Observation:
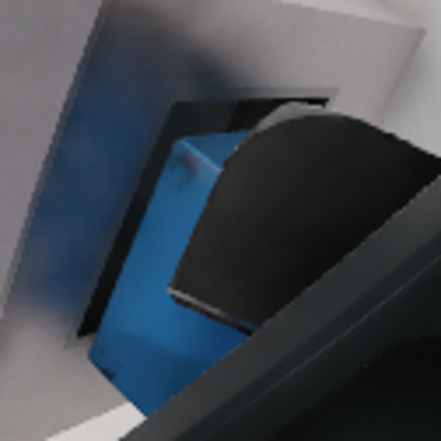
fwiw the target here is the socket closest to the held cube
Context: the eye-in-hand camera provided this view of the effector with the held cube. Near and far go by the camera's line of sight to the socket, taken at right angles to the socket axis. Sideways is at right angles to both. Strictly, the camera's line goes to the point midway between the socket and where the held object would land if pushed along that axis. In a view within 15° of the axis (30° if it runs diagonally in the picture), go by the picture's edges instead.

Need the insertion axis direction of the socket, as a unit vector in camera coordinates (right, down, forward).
[-0.73, -0.52, 0.45]
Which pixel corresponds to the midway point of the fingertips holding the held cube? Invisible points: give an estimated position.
(318, 286)
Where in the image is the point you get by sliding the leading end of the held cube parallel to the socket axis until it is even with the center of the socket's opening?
(206, 229)
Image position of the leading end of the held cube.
(211, 234)
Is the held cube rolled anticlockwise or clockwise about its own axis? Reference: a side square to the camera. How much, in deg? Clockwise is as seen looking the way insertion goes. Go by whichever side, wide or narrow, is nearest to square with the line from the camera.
anticlockwise, 32°
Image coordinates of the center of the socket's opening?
(210, 211)
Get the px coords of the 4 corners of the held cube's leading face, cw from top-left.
(172, 135), (325, 120), (237, 297), (84, 358)
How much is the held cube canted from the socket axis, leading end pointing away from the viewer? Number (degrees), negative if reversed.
0
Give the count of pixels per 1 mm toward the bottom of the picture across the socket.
5.1
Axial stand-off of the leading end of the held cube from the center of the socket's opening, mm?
2 mm
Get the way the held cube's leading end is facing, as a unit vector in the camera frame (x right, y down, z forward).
[-0.73, -0.51, 0.46]
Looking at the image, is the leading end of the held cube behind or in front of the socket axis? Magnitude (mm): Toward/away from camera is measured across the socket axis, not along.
behind, 4 mm
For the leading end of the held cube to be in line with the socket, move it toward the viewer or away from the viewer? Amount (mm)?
toward, 4 mm
